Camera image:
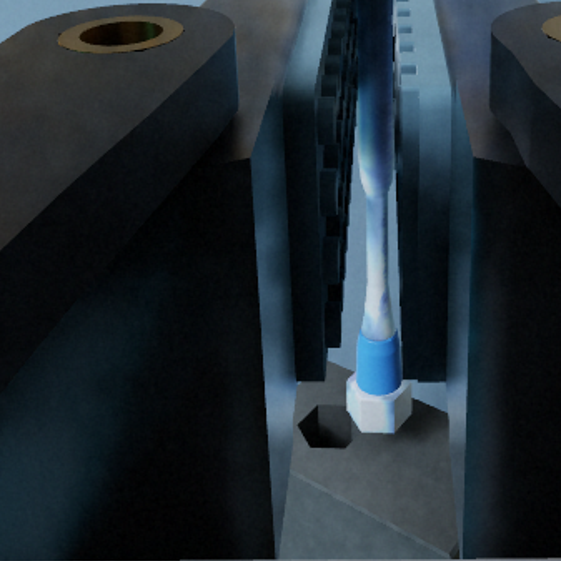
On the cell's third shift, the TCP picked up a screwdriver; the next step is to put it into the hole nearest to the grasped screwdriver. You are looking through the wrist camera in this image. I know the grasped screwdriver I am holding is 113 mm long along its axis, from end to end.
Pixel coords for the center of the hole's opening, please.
(330, 426)
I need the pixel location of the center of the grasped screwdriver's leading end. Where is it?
(379, 413)
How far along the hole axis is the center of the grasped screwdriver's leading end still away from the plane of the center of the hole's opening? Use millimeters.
4.6 mm
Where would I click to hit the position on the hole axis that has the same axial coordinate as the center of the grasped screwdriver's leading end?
(329, 401)
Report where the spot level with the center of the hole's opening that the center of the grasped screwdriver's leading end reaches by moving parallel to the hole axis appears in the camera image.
(380, 438)
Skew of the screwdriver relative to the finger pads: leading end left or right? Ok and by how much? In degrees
0°
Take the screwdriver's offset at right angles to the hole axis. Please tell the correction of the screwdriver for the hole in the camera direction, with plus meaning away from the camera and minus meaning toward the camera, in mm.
+3.1 mm
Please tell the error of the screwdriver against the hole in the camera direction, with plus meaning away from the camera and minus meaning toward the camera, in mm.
-3.1 mm
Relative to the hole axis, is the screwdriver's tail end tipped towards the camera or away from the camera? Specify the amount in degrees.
1° away
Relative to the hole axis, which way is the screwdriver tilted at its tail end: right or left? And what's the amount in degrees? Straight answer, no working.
1° right
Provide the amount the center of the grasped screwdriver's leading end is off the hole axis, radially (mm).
8.0
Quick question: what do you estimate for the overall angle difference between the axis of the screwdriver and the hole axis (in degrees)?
1
